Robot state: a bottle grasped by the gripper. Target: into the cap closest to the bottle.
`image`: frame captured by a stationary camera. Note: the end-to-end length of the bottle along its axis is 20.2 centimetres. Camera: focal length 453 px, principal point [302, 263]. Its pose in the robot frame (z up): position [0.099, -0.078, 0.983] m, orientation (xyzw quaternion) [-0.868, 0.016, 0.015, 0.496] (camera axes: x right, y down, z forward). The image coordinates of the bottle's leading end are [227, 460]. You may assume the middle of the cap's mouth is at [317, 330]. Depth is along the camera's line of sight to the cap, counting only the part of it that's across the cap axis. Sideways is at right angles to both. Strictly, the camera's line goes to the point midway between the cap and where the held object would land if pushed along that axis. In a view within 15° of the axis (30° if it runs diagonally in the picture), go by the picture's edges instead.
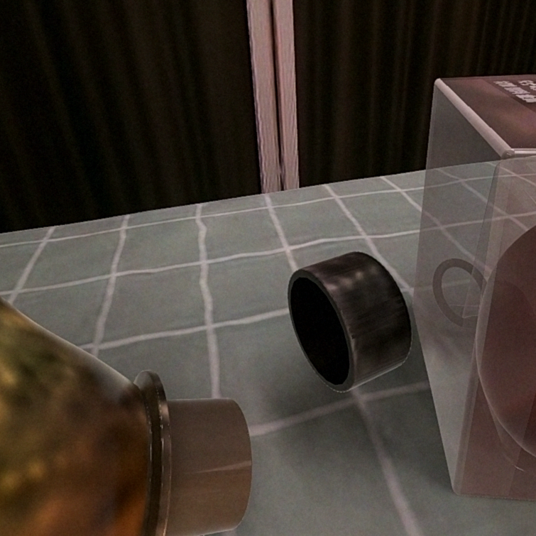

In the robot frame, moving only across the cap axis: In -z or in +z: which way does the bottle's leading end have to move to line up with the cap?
+z
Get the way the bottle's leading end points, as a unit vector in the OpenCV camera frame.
[0.86, 0.12, 0.50]
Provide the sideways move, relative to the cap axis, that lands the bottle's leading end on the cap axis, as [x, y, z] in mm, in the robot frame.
[-10.4, 18.6, 1.4]
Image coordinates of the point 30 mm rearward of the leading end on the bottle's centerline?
[38, 481]
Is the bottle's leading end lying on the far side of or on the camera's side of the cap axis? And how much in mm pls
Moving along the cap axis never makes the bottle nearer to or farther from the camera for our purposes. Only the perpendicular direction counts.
camera's side, 13.2 mm
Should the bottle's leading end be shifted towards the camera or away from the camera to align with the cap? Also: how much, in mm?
away, 13.2 mm
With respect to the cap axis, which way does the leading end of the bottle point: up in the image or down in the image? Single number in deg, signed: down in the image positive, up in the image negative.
+19.5
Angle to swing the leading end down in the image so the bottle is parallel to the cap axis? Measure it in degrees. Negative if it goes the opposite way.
-19.5
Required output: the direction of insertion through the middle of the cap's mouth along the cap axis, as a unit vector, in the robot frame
[0.87, 0.49, 0.00]
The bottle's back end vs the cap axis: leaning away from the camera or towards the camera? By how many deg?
towards, 14.1 degrees
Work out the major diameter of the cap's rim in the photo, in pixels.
113 px
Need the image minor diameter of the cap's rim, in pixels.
44 px
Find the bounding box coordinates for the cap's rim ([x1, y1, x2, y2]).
[290, 277, 349, 383]
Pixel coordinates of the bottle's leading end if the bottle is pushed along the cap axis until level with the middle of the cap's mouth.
[370, 389]
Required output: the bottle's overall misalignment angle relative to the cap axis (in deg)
23.9 degrees
